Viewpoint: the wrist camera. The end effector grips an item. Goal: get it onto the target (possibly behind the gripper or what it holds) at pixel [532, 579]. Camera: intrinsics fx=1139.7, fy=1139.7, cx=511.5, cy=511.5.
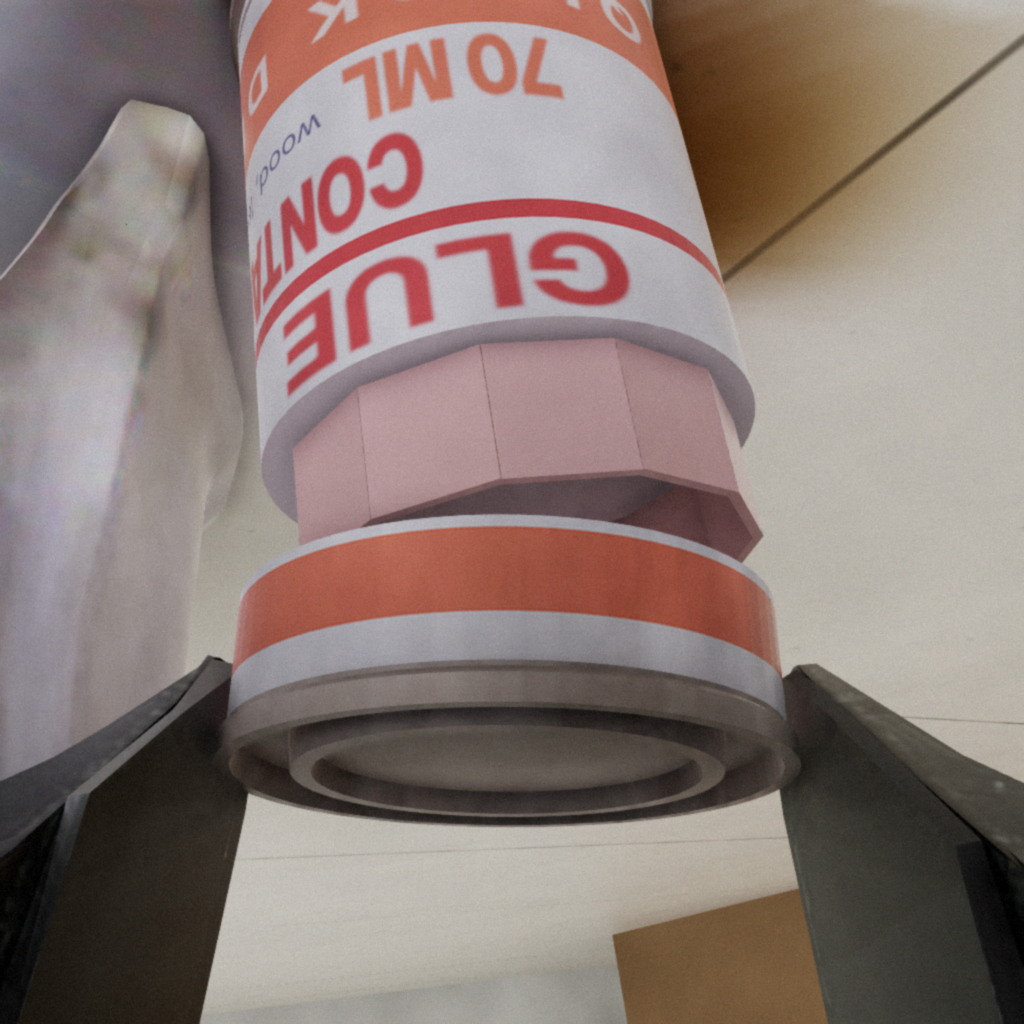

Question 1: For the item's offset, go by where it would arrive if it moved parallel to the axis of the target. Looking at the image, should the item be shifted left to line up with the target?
No
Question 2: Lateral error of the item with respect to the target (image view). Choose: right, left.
Left
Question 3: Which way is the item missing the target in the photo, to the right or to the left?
It's missing it to the left.
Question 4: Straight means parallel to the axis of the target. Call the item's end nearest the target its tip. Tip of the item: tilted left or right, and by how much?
Right by 8°
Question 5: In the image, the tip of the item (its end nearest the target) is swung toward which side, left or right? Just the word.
right
